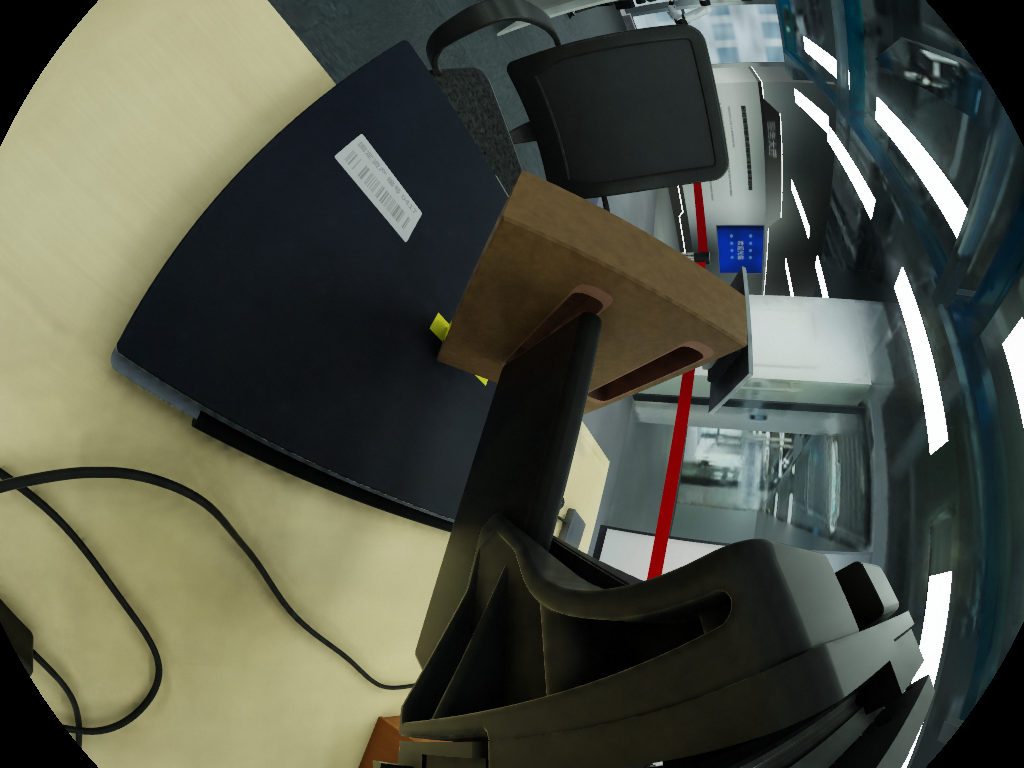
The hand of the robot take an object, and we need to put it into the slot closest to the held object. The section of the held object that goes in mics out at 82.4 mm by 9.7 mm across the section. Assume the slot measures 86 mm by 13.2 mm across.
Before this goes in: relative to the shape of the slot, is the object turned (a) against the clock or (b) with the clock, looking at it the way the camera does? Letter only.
b

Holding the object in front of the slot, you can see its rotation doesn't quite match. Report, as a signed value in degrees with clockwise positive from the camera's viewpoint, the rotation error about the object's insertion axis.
+5 degrees

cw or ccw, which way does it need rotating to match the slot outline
ccw

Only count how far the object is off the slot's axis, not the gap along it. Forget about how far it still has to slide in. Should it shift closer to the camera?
Yes

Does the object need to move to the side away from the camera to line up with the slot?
No

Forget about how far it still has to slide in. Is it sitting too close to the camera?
No
